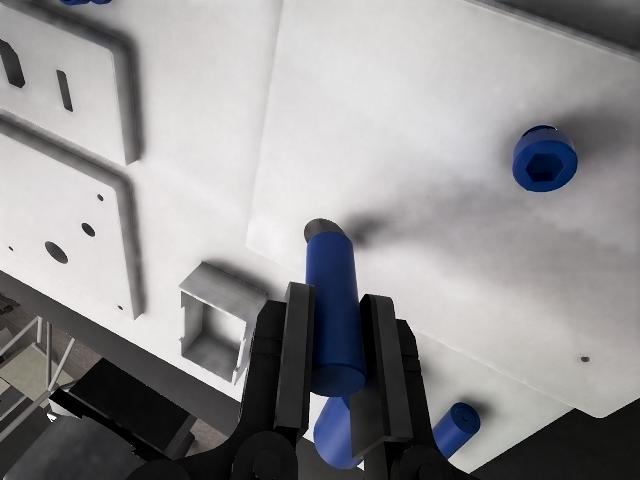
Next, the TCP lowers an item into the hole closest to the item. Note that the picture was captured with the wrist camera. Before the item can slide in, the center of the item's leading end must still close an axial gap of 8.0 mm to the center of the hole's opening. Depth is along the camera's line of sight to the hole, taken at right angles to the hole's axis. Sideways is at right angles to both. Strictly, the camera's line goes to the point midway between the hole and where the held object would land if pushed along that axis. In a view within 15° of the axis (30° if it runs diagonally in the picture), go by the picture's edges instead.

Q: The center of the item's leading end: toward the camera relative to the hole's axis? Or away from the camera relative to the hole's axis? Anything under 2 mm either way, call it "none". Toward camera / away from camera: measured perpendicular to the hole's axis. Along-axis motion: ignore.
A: Toward
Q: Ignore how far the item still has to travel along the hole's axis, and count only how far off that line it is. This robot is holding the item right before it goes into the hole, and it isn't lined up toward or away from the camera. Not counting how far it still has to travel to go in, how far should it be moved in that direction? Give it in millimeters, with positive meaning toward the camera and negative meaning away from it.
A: -4 mm
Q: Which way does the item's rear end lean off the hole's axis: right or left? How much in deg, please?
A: Right, 22°
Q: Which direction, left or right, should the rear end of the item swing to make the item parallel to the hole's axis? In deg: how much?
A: Left, 22°
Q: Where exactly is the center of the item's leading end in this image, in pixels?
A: (329, 248)
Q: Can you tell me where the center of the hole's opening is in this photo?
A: (325, 238)
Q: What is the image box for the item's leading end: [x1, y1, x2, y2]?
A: [306, 230, 353, 264]
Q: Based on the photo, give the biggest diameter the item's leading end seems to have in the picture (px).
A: 47 px
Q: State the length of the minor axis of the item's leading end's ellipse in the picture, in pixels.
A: 34 px
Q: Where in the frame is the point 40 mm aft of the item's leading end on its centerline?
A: (333, 350)
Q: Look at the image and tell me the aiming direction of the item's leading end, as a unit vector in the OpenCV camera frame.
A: [0.00, -0.65, 0.76]
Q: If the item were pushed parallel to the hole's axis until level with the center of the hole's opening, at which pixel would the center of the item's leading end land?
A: (337, 235)
